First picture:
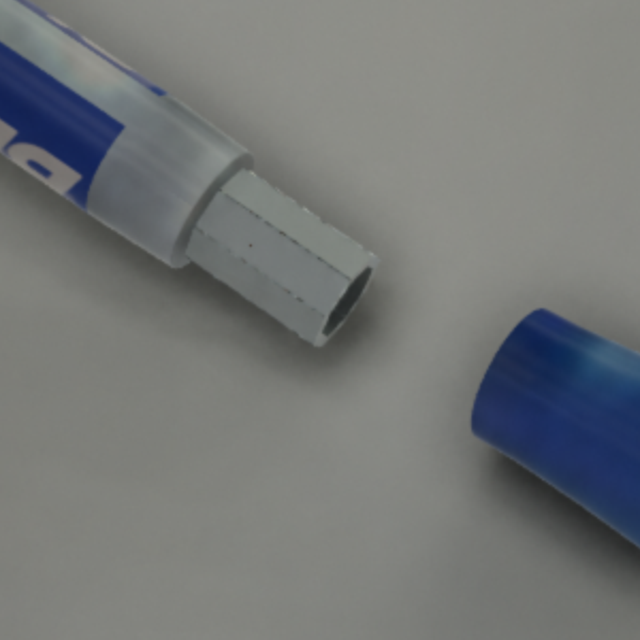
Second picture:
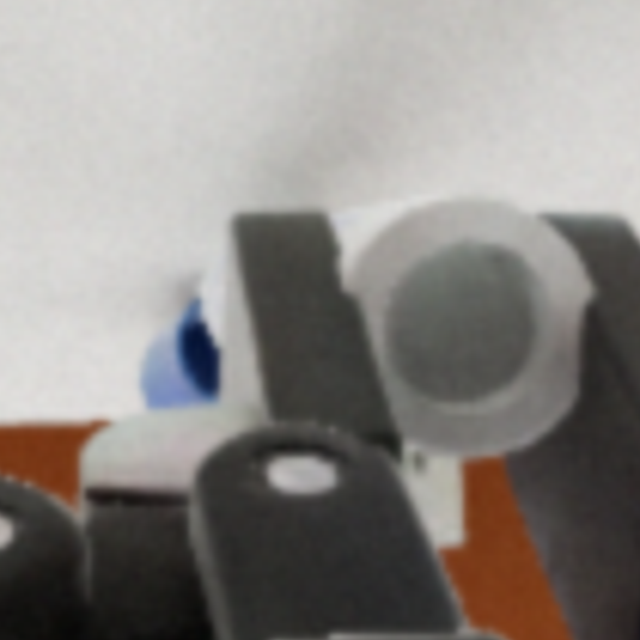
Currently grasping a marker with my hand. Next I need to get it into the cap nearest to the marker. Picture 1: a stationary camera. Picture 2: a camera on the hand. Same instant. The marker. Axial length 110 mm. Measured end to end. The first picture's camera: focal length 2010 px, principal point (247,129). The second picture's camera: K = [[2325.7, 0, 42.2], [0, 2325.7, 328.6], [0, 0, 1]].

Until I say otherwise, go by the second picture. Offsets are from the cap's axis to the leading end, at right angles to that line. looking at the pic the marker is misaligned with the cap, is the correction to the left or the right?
to the right

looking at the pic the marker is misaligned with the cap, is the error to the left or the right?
to the left

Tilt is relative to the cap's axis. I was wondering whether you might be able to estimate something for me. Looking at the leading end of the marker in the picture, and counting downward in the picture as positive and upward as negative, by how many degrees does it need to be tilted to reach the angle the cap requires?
+14°

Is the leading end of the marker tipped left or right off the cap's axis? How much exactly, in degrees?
2 deg right

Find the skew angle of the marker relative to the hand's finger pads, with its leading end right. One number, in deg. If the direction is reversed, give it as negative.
-1

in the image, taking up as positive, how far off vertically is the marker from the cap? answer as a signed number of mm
+1.4 mm

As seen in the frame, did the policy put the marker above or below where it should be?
Above
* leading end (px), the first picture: (347,302)
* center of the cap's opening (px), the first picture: (512,373)
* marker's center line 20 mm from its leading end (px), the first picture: (205,205)
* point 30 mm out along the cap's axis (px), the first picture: (291,250)
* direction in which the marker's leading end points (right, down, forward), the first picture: [0.80, 0.54, -0.26]
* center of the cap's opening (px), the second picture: (238,345)
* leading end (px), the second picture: (254,296)
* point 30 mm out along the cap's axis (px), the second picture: (282,291)
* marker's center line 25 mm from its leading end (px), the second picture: (286,301)
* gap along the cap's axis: 21.0 mm
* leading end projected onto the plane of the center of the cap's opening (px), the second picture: (226,334)
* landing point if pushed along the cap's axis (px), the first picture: (504,390)

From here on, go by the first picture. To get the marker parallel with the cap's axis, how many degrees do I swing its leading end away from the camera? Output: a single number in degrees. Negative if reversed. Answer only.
-13

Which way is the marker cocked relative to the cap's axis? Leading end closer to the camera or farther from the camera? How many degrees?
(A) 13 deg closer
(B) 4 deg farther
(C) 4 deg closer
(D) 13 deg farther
D
